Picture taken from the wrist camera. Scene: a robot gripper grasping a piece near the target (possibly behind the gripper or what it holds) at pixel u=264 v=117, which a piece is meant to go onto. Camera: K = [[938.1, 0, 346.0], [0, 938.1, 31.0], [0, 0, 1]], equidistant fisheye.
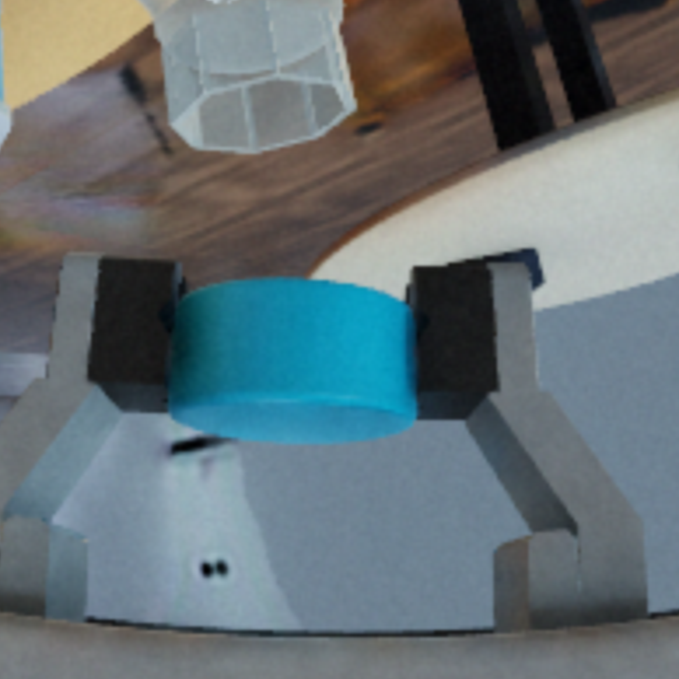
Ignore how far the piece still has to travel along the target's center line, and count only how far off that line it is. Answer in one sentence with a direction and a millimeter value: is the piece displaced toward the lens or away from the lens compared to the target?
It is displaced 4.1 mm away from the lens.
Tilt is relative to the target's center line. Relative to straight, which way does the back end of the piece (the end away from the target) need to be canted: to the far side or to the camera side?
Far side
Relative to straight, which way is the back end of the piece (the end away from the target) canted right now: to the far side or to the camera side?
Camera side
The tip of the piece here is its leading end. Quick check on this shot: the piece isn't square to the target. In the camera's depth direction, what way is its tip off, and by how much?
Away from the camera, 5.8°
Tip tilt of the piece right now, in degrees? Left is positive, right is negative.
-11.2°
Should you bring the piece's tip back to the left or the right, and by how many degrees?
The left, 11.2°
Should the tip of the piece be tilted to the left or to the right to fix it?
The tip should be tilted to the left.
